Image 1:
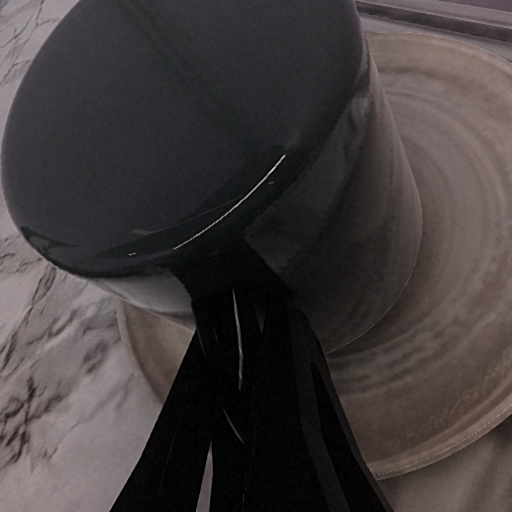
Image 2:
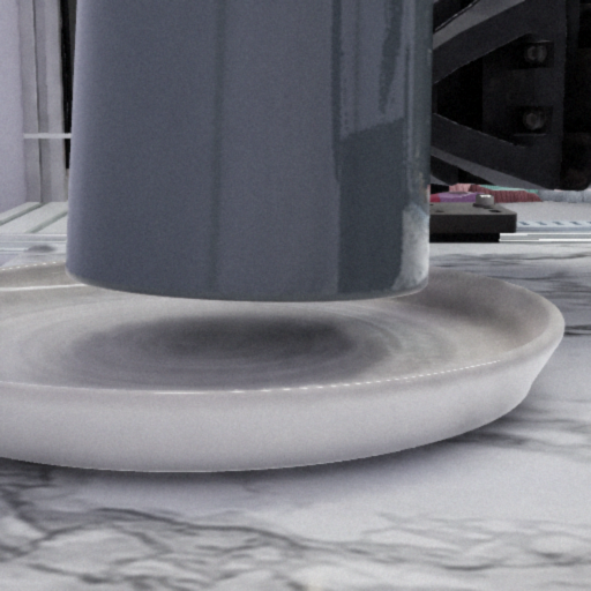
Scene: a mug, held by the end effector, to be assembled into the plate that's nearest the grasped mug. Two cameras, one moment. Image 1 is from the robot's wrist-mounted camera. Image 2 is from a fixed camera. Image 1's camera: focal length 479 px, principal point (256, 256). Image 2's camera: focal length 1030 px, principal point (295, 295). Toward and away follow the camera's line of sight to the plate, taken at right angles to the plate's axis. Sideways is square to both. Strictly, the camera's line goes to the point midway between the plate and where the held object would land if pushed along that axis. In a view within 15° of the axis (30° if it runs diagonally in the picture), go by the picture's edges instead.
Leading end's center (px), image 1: (287, 232)
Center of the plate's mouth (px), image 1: (308, 218)
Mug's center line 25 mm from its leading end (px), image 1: (260, 203)
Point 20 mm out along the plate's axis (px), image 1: (290, 191)
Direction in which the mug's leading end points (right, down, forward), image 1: [0.40, 0.34, 0.85]
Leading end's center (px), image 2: (248, 279)
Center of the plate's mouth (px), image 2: (210, 299)
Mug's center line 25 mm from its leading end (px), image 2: (251, 185)
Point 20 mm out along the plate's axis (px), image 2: (209, 226)
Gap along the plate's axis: 5.7 mm
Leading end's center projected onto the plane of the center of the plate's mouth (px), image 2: (248, 299)
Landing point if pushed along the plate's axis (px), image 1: (292, 239)

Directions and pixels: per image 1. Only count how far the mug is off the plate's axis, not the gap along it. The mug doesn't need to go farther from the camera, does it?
Yes, it does.

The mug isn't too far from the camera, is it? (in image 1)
No, it isn't.

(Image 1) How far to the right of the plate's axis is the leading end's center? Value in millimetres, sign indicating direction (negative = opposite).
-9.7

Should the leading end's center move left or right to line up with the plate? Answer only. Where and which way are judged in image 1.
Right

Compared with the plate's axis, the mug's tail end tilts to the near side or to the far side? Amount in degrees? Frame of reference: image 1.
4° to the near side

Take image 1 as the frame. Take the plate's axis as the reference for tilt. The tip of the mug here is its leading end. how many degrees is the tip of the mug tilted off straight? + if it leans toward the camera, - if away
-4°
